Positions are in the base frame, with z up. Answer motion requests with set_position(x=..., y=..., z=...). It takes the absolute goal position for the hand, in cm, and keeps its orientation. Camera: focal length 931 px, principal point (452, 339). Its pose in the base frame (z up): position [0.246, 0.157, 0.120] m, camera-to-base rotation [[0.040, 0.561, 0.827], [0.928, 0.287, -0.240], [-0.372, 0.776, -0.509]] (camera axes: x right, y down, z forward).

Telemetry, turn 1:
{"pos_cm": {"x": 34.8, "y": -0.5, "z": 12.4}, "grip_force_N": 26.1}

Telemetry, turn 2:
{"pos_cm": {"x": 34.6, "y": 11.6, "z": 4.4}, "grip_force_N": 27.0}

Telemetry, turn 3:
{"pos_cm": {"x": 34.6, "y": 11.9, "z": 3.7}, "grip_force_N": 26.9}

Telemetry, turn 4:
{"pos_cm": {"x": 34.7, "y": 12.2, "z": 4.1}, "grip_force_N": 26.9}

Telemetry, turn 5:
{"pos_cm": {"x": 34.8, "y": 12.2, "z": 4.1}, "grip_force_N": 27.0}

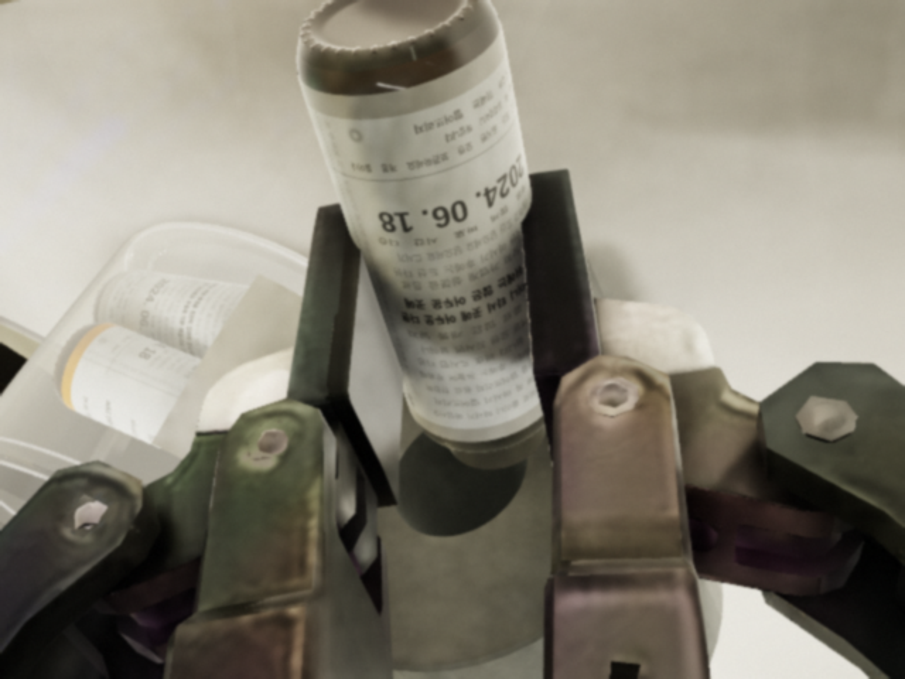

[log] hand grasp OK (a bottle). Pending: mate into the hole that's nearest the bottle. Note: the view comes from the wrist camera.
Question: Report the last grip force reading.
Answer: 27.0 N
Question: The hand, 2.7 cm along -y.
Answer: set_position(x=34.8, y=9.5, z=4.1)
